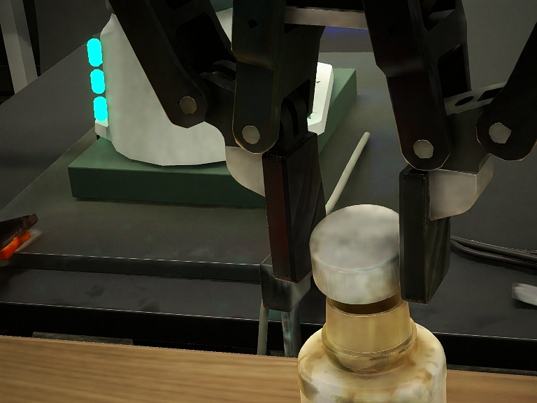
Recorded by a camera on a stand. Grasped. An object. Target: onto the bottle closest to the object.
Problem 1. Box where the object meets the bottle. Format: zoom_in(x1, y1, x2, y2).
zoom_in(280, 200, 430, 350)
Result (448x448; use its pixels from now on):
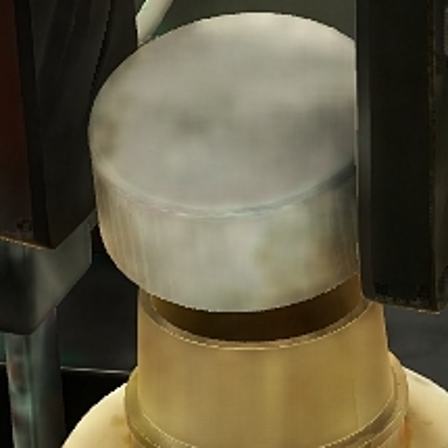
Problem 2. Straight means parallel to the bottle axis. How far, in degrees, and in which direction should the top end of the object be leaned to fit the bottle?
4° to the right
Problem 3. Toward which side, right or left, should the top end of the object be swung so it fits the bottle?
right
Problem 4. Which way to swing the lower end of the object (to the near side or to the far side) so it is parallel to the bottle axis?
near side
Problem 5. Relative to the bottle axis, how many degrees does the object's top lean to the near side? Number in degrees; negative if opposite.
15
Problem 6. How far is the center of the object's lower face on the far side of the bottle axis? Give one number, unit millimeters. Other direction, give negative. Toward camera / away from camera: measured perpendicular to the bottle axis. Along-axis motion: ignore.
-1.8
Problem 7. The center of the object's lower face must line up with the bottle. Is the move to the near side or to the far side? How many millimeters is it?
far side, 1.8 mm
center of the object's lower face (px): [251, 204]
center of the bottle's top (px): [258, 283]
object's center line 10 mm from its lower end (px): [237, 122]
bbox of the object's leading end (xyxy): [100, 102, 406, 314]
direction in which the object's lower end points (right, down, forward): [0.18, 0.76, 0.62]
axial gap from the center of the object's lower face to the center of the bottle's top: 9.2 mm
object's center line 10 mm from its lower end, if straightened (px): [244, 106]
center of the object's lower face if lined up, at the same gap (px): [251, 195]
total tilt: 15°
